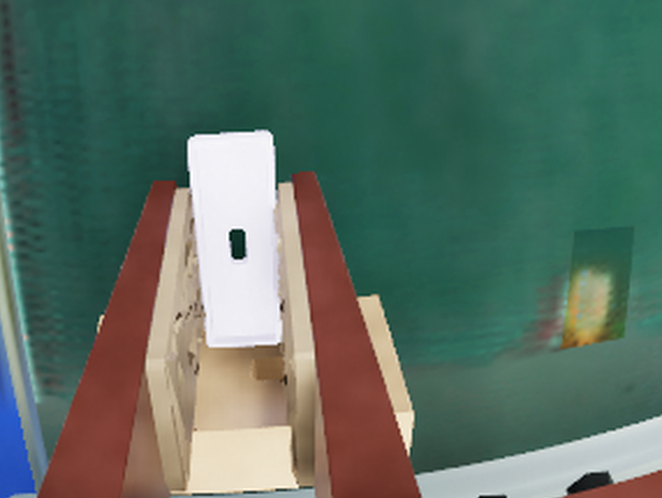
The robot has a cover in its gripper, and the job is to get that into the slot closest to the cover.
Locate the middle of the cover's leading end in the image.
(245, 341)
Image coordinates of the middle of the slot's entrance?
(294, 366)
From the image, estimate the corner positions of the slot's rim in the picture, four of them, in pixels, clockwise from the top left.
(251, 359), (334, 351), (339, 372), (252, 381)
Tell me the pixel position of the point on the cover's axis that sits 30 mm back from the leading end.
(232, 174)
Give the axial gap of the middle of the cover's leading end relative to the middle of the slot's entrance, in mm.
7.0 mm
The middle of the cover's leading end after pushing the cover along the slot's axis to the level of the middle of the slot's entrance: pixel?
(247, 370)
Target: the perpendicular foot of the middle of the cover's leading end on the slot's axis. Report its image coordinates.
(293, 336)
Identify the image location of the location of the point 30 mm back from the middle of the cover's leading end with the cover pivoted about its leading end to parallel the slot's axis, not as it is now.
(230, 182)
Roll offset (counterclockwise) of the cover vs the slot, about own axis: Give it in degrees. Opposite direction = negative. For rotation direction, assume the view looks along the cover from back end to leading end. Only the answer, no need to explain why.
-1
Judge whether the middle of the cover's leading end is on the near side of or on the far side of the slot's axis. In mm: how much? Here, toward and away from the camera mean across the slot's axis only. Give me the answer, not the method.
near side, 0.3 mm
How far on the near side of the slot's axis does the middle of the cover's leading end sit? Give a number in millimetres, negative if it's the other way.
0.3
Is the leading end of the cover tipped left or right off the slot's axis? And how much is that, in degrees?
left, 1°
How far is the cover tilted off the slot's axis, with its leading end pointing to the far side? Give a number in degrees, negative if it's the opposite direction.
-5
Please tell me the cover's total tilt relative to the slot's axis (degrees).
5°
